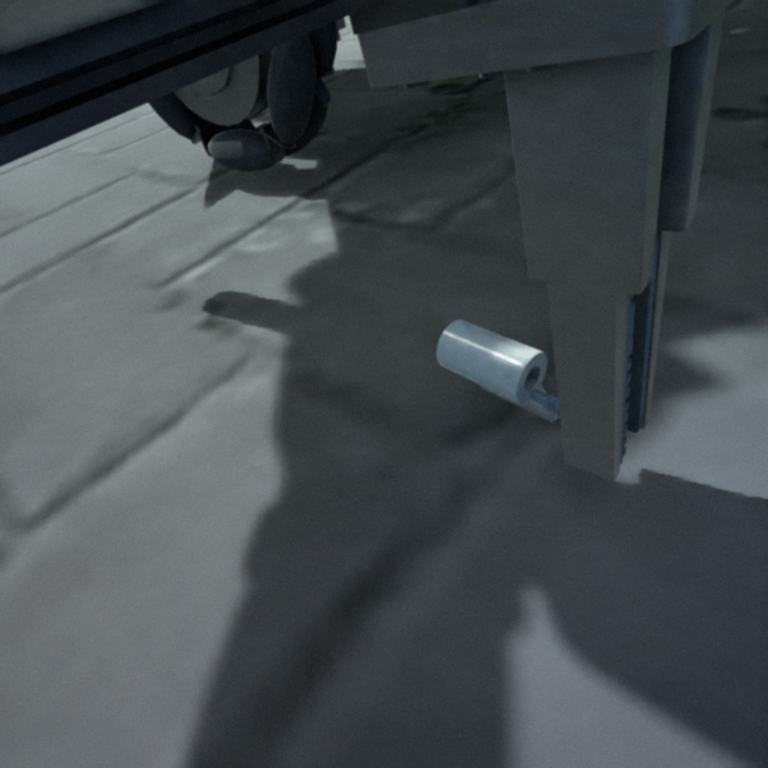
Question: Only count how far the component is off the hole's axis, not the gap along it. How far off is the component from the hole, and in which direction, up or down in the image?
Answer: 4 mm down

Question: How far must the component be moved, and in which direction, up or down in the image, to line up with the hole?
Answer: 4 mm up

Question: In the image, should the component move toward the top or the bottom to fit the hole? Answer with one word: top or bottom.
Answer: top

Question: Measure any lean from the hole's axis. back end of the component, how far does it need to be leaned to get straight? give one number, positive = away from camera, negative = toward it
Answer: -7°

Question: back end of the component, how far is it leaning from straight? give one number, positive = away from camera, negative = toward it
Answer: +7°

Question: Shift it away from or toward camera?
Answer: Toward

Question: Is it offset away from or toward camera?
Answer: Away

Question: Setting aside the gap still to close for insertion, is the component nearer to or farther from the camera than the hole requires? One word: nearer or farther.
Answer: farther

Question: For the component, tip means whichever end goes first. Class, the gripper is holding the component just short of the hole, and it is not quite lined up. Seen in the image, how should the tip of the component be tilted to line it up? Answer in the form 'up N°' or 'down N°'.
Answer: down 5°
